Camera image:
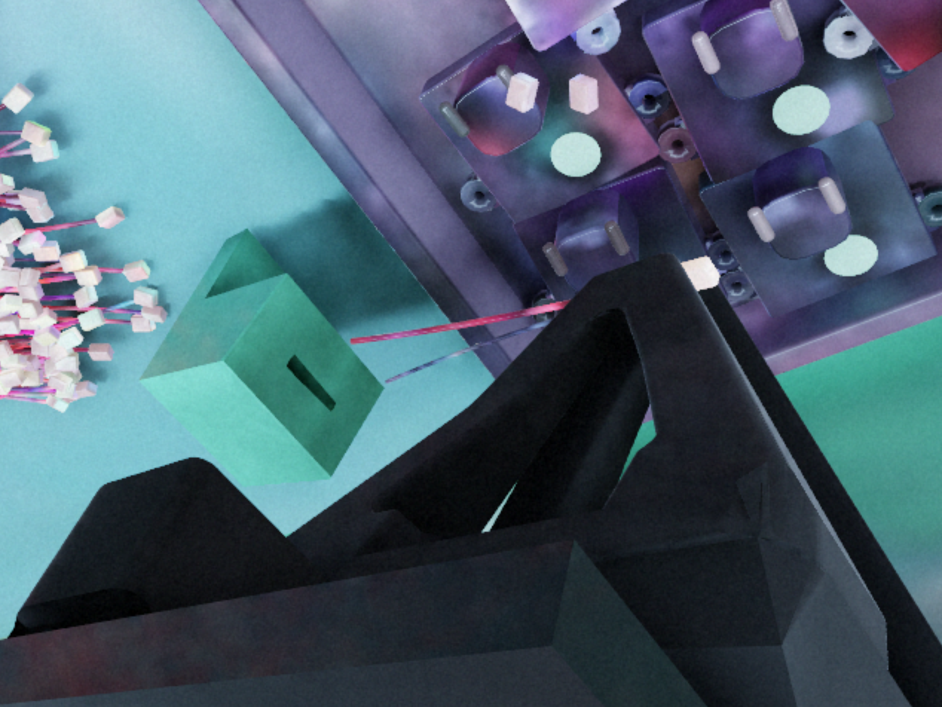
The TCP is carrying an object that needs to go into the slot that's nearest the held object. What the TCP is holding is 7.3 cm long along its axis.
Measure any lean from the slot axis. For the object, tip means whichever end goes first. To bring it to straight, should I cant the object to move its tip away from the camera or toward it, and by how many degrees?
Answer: Tip away from the camera, 3°
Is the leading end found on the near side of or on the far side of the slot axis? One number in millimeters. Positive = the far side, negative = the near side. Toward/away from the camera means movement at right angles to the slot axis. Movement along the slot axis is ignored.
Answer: 2.1
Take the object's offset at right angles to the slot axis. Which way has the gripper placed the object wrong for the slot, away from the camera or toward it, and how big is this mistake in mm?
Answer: Away from the camera, 2.1 mm.
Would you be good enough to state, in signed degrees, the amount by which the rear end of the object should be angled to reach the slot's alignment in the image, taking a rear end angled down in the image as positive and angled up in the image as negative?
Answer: +2°
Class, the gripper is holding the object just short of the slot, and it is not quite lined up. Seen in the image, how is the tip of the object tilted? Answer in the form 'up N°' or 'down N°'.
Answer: down 2°
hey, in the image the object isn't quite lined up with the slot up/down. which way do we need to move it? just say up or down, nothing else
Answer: down
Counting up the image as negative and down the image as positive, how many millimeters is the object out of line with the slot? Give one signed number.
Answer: -2.3 mm
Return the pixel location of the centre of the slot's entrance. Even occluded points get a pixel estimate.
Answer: [311, 384]
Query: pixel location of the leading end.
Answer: [368, 361]
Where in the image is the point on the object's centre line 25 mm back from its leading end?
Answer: [467, 336]
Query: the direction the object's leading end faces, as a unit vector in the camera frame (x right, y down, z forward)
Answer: [-0.73, 0.22, 0.65]
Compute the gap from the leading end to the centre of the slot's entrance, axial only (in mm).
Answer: 15.7
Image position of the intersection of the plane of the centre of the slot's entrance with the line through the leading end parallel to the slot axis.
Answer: [317, 371]
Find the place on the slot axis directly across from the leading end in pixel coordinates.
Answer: [363, 374]
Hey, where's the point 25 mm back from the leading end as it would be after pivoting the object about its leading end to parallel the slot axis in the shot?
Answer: [463, 342]
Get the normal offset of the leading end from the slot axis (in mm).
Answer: 3.1
